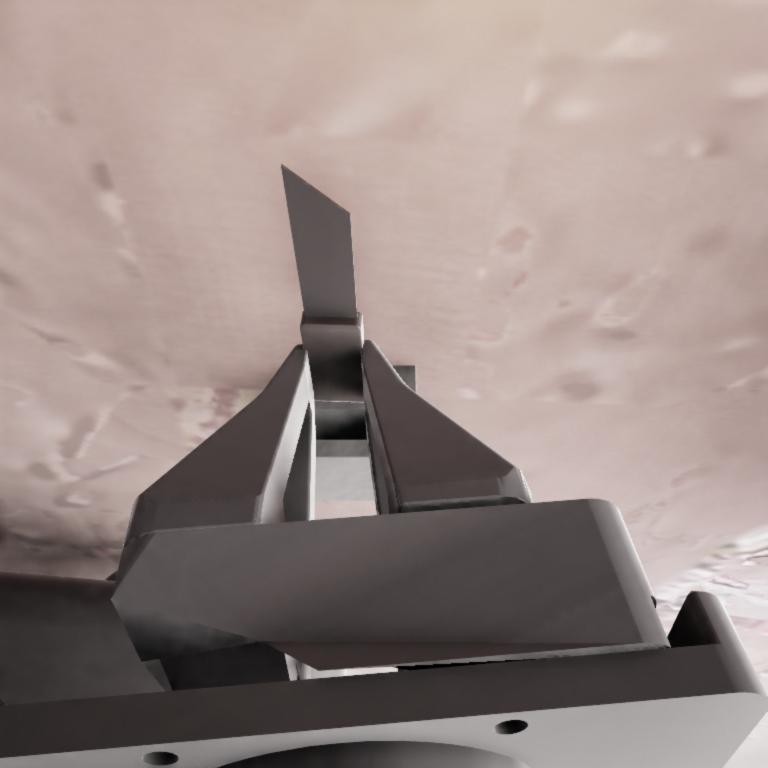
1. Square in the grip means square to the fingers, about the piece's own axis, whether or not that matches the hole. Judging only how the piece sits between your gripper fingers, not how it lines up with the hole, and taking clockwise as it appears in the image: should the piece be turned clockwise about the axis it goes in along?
No
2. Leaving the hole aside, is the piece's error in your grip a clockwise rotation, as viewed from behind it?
Yes
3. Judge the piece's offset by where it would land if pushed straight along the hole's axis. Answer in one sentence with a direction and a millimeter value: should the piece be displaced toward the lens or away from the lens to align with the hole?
It should be displaced 3.2 mm away from the lens.
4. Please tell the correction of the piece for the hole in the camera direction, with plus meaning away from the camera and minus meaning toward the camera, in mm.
+3.2 mm
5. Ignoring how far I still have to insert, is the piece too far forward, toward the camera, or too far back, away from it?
It's too far forward.
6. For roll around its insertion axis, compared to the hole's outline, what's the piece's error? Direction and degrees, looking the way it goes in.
Clockwise 2°
